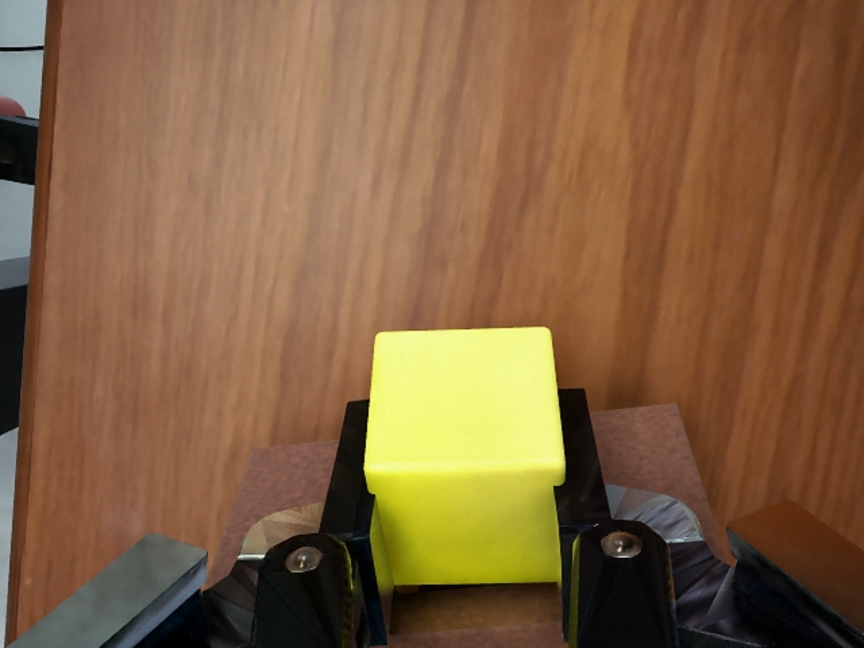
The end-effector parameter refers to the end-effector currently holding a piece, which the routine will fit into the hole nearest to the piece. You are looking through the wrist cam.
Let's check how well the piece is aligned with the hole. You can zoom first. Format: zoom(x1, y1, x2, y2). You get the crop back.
zoom(270, 188, 730, 648)
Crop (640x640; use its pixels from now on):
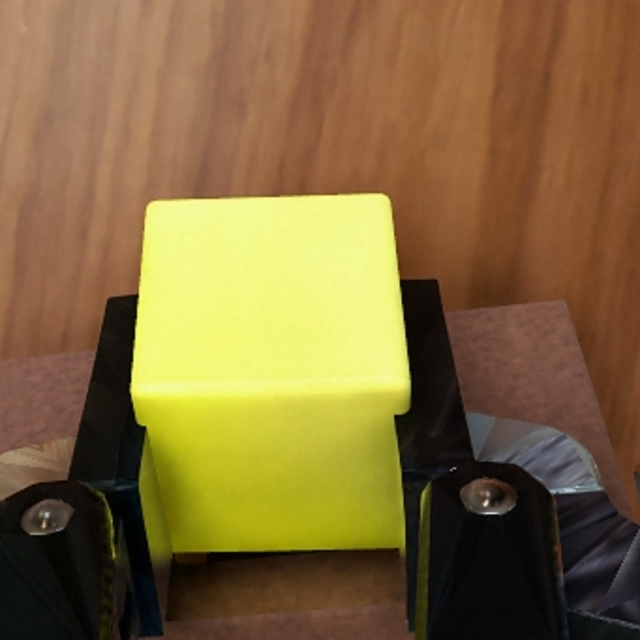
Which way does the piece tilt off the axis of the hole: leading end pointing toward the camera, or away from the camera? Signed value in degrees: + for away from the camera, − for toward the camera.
+10.6
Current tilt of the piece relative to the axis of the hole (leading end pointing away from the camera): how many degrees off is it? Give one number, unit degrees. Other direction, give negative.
+10.6
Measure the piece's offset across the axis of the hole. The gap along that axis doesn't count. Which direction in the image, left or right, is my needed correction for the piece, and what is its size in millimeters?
Right, 2.3 mm
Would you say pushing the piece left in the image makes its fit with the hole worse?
Yes
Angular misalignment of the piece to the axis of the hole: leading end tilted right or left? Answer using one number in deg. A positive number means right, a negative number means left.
-5.0
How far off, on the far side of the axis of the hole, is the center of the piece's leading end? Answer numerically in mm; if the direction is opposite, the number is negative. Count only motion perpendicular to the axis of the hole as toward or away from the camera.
-3.5
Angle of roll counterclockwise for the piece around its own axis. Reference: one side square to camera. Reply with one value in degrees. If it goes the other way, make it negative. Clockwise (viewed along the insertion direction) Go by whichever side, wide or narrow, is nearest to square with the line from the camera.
-2.0
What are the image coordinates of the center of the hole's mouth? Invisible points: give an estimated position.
(301, 457)
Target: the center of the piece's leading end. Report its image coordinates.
(281, 450)
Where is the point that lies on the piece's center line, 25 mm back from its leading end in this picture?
(273, 309)
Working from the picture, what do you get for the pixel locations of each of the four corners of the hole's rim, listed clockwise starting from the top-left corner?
(189, 387), (415, 364), (438, 542), (170, 565)
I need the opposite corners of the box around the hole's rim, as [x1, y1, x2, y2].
[170, 364, 438, 565]
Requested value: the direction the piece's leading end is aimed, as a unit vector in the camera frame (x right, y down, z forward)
[0.06, 0.76, 0.65]
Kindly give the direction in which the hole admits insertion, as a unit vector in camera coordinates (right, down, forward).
[0.17, 0.85, 0.50]
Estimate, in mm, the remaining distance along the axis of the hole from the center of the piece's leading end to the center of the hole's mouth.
5.0 mm
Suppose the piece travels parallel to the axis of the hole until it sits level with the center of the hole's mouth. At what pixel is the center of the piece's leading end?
(287, 480)
